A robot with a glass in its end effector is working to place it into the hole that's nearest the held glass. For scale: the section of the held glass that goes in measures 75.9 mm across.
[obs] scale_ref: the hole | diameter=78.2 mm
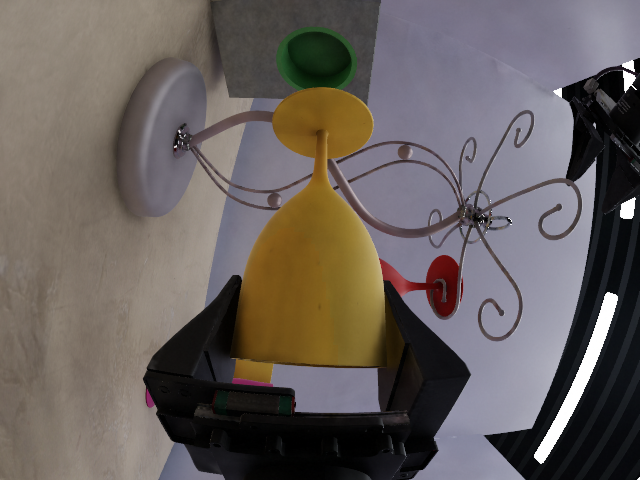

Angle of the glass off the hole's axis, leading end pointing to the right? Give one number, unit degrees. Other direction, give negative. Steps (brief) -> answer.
Leading end at [322, 124]
50 mm back along its center line: [319, 178]
If it were straight, that would be at [313, 173]
The difference has a component of 7.5 px to the right
At about 1.53 px/mm, that's 7.5 / 1.53 = 4.9 mm
Its back end leans asin(4.9 / 50) = 6° that way, so its leading end points to the left
So: -6
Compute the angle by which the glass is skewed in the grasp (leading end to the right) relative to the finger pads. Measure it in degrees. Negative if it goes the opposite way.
2
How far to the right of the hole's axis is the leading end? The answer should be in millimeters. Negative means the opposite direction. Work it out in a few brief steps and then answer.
Leading end at [322, 124], hole at [316, 62]
Gap along the axis ≈ 132.9 mm
Pushed straight in, it lands at [338, 50]
Its miss has a component of 18.5 px to the right
Scale that way ≈ 0.93 px/mm
Offset = 18.5 / 0.93 = 19.9 mm
So: 19.9
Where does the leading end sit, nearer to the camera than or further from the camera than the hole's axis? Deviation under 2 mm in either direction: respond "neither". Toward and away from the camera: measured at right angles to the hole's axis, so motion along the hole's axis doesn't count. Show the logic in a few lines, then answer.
Leading end at [322, 124], hole at [316, 62]
Gap along the axis ≈ 132.9 mm
Pushed straight in, it lands at [338, 50]
Its miss has a component of 17.4 px nearer to the camera
Scale that way ≈ 0.78 px/mm
Offset = 17.4 / 0.78 = 22.3 mm
So: Nearer
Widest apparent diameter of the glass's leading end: 101 px
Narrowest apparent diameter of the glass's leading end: 69 px
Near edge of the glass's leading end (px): [335, 87]
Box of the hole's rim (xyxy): [281, 31, 351, 91]
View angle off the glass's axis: 45 deg
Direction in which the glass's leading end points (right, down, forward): [0.05, -0.91, 0.40]
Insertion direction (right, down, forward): [0.13, -0.86, 0.49]
